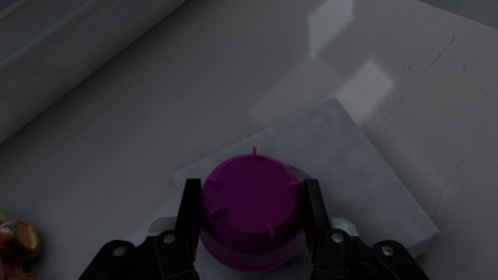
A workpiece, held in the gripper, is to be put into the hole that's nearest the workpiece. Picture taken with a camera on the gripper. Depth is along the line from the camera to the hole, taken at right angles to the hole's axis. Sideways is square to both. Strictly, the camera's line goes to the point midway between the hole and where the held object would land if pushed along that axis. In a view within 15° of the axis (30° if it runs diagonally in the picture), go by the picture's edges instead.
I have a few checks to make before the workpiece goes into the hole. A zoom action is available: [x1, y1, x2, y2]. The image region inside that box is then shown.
[140, 30, 390, 280]
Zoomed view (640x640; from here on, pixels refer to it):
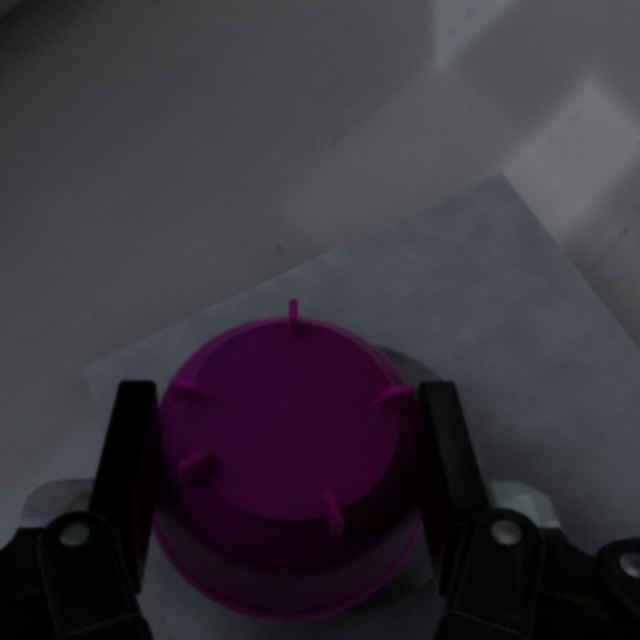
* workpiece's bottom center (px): [285, 475]
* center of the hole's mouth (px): [338, 466]
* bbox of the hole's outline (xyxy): [202, 342, 481, 610]
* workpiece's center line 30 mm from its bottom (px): [291, 418]
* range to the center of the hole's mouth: 21.1 cm
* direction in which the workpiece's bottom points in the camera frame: [-0.03, 0.54, 0.84]
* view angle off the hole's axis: 22°
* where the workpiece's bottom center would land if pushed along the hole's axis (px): [296, 496]
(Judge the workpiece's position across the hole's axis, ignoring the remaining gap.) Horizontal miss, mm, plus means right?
-11 mm
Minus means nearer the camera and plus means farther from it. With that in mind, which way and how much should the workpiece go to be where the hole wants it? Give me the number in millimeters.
+2 mm
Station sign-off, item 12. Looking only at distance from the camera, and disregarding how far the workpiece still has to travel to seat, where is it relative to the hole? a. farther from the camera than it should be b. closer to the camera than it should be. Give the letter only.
b
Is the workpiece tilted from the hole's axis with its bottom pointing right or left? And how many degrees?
left, 12°
